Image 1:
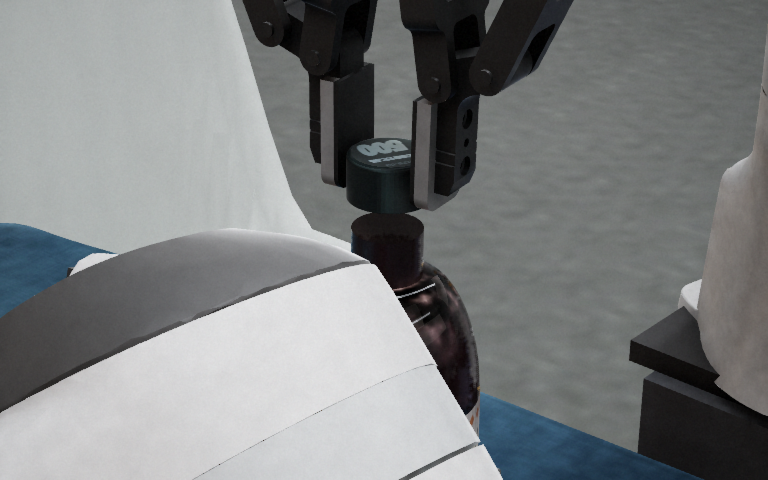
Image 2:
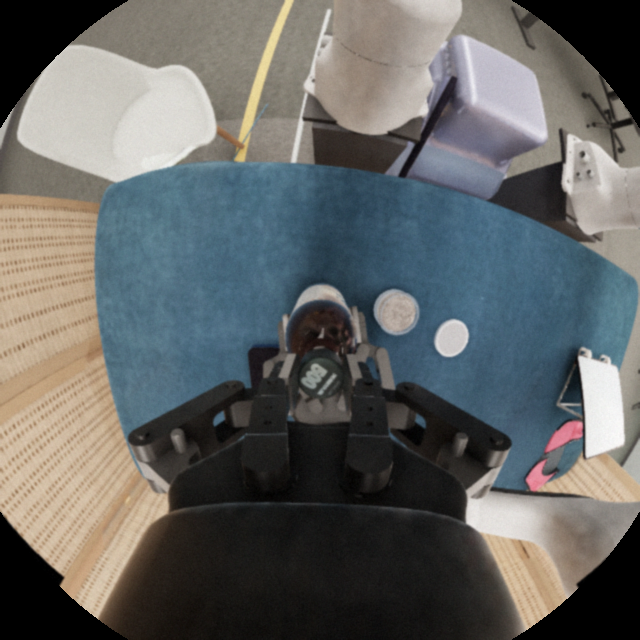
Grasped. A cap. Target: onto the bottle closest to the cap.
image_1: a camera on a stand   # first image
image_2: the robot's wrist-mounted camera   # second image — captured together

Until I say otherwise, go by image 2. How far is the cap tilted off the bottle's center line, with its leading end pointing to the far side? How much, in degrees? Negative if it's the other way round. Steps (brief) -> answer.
If it were straight, the cap would be seen about 25° from end-on
It's seen about 24° from end-on
Its tail end leans 25 - 24 = 1° to the near side, so its leading end points to the far side
=> 1
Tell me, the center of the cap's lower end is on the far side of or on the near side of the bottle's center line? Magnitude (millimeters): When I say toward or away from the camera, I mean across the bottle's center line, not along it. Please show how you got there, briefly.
Image 2: leading end at (321, 368), bottle at (321, 362)
Image 1: leading end at (389, 196), bottle at (387, 227)
Let g be the gap along the axis, d the offset away from image 2's camera, and s the offset to the right in image 2
s ≈ 0.0 mm
In image 2 it looks 3.8 mm out along the axis: 0.41 g + 0.91 d = 3.8
In image 1 it looks 9.8 mm out along the axis: 0.9 g - 0.37 d - 0.23 s = 9.8
Solving: g = 10.6 mm, d = -0.6 mm
=> 0.6 mm to the near side
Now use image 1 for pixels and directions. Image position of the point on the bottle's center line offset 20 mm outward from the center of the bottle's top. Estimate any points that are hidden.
(388, 171)
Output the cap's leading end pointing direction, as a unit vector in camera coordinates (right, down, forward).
[-0.01, 0.91, 0.42]
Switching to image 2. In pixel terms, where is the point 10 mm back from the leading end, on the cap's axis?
(321, 375)
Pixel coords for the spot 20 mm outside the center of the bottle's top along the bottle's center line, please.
(321, 376)
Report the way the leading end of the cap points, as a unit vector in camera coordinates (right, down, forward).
[0.02, -0.23, 0.97]
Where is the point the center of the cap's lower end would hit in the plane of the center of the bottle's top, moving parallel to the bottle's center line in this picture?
(321, 361)
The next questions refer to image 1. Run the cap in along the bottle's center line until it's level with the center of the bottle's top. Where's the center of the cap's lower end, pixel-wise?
(388, 226)
